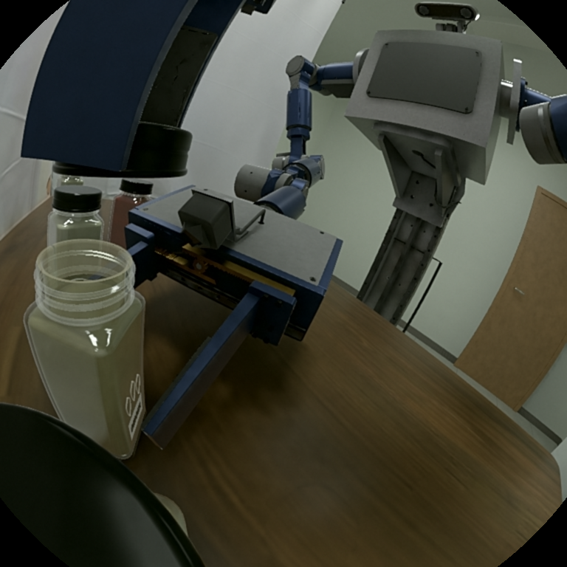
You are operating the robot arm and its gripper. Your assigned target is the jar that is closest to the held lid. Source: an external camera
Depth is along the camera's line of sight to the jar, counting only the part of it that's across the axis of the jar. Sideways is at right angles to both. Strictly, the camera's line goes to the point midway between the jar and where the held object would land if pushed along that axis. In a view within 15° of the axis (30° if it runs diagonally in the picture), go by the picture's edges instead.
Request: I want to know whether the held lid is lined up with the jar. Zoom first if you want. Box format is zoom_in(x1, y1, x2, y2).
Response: zoom_in(0, 130, 240, 370)
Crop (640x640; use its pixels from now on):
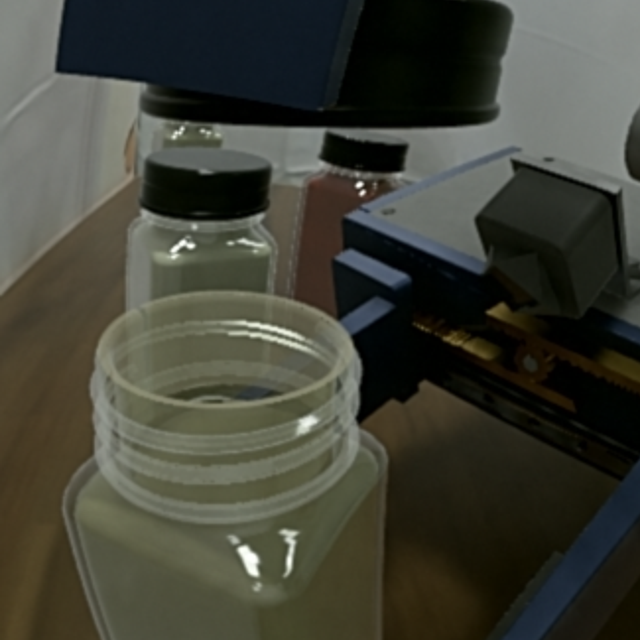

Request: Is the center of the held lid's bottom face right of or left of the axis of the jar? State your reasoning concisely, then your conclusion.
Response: Leading end at (319, 102), jar at (225, 339)
Gap along the axis ≈ 30.1 mm
Pushed straight on, it lands at (283, 355)
Its miss has a component of 58.8 px right
Scale that way ≈ 7.45 px/mm
Offset = 58.8 / 7.45 = 7.9 mm
Answer: right

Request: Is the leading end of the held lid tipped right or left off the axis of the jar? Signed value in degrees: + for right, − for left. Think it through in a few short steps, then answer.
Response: Leading end at (319, 102)
10 mm back along its center line: (334, 12)
If it were straight, that would be at (343, 13)
The difference has a component of 9.3 px left
At about 8.69 px/mm, that's 9.3 / 8.69 = 1.1 mm
Its top leans asin(1.1 / 10) = 6° that way, so its leading end points right
Answer: 6

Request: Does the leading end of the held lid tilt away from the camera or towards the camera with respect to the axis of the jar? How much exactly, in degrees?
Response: away, 1°
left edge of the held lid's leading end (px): (142, 105)
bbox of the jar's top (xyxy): [94, 289, 354, 409]
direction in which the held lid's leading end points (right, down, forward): [-0.27, 0.86, 0.44]
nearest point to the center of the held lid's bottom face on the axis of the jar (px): (255, 91)
